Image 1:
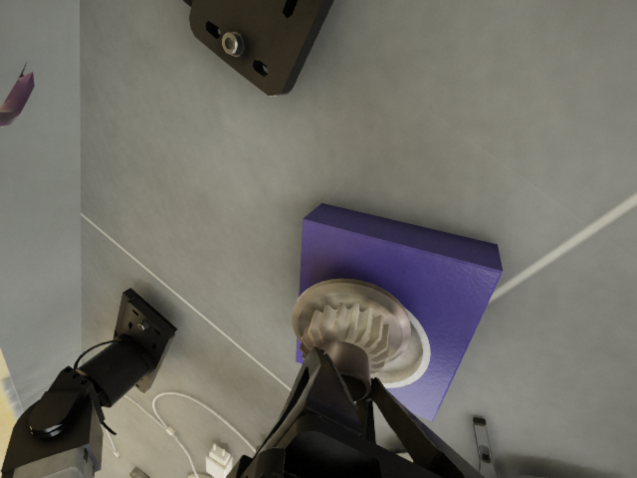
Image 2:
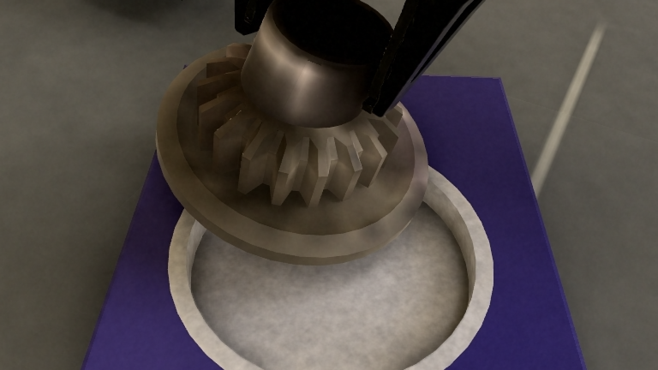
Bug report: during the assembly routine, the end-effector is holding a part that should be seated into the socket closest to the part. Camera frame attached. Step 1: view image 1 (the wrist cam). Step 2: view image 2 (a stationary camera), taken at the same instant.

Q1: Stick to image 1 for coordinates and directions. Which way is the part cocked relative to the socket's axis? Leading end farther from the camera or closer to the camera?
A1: Closer
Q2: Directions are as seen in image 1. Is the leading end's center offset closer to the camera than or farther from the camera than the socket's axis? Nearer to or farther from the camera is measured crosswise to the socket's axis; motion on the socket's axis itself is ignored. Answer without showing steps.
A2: Closer
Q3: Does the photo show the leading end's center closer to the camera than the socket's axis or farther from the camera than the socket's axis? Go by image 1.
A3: Closer
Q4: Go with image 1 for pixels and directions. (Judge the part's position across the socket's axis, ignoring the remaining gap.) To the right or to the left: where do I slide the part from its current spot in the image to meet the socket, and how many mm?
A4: To the right, 15.5 mm
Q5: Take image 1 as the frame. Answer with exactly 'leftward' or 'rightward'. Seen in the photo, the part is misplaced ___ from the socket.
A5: leftward
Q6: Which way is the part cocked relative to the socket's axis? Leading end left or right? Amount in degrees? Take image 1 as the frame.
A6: Left, 14 deg
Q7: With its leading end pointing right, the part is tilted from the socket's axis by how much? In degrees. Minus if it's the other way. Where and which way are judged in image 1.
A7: -14
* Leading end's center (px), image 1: (349, 323)
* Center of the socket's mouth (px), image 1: (366, 341)
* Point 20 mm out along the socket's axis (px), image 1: (358, 362)
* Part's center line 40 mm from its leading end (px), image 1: (342, 378)
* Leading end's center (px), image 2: (294, 148)
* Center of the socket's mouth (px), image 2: (331, 244)
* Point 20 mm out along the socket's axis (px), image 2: (334, 194)
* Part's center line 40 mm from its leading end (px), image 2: (330, 39)
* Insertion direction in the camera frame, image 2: [-0.03, 0.71, 0.70]
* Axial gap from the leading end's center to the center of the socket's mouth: 13.2 mm
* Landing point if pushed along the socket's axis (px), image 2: (294, 180)
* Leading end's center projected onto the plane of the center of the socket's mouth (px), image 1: (355, 311)
